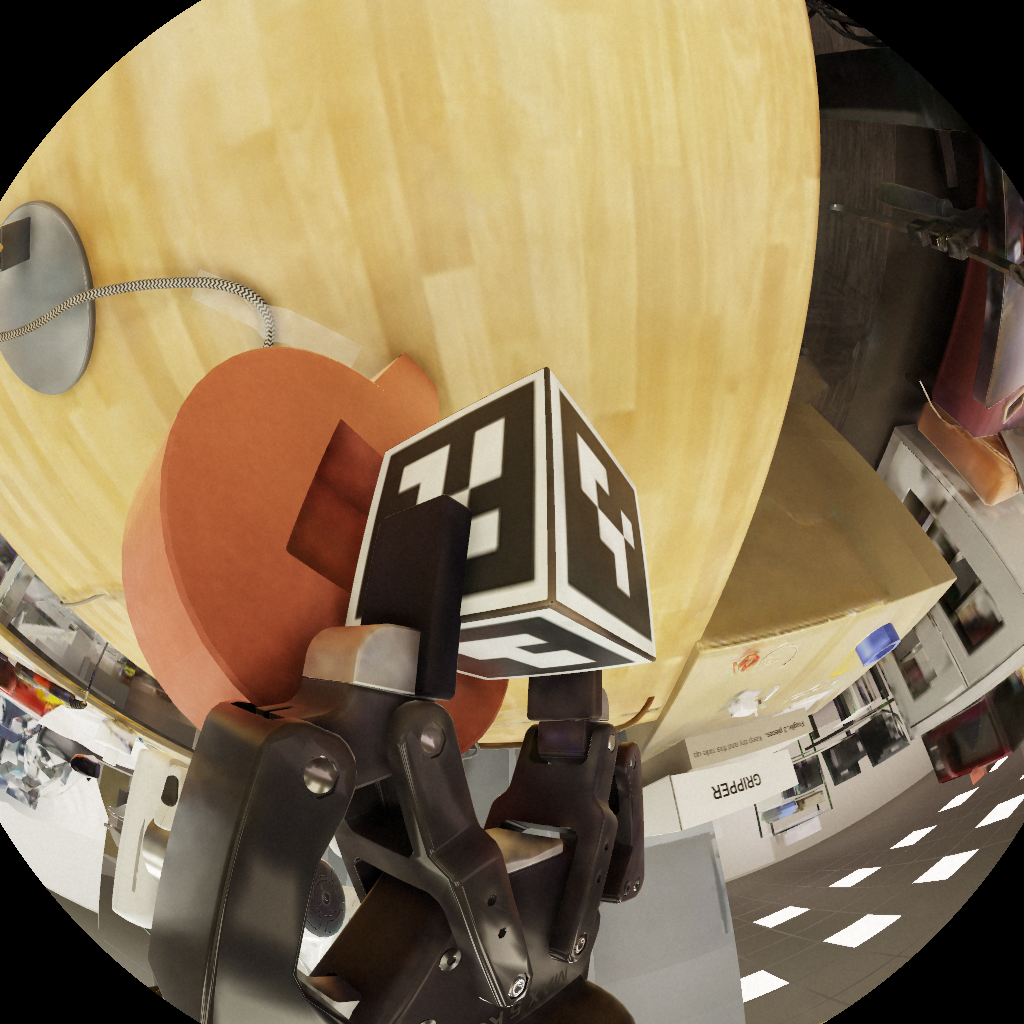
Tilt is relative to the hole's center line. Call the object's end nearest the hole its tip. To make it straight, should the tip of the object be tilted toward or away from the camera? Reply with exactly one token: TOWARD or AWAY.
TOWARD
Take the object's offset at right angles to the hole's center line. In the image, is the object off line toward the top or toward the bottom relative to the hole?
Toward the bottom
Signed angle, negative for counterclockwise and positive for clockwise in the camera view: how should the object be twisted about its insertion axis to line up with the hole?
8°
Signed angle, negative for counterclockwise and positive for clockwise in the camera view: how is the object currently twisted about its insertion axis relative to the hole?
-8°
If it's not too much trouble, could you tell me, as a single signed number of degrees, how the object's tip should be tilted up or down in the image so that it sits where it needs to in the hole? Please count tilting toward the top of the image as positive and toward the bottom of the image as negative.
-8°
